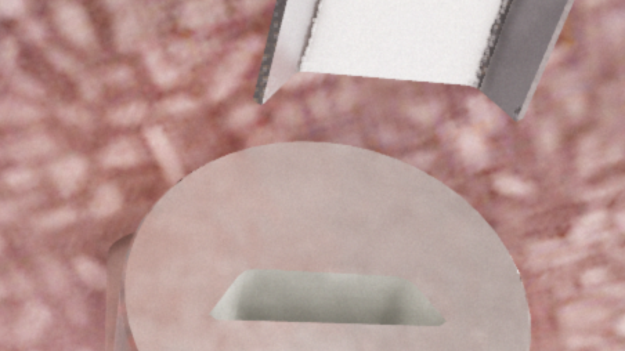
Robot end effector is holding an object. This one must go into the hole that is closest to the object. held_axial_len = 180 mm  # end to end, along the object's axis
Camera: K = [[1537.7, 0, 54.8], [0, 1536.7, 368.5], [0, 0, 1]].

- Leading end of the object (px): [385, 91]
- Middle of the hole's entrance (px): [326, 296]
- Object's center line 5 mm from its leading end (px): [401, 43]
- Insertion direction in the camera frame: [-0.03, 0.53, 0.85]
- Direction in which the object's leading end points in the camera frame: [-0.07, 0.60, 0.80]
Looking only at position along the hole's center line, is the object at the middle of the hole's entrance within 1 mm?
No
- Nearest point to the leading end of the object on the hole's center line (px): [389, 88]
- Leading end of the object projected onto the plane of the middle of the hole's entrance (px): [322, 298]
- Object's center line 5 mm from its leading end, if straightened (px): [399, 47]
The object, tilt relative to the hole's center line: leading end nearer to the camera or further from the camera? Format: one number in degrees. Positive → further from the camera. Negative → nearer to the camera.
-6
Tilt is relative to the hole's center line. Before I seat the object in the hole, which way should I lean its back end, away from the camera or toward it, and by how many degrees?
Toward the camera, by 6 degrees.
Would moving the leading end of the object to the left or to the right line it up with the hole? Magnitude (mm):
0 mm
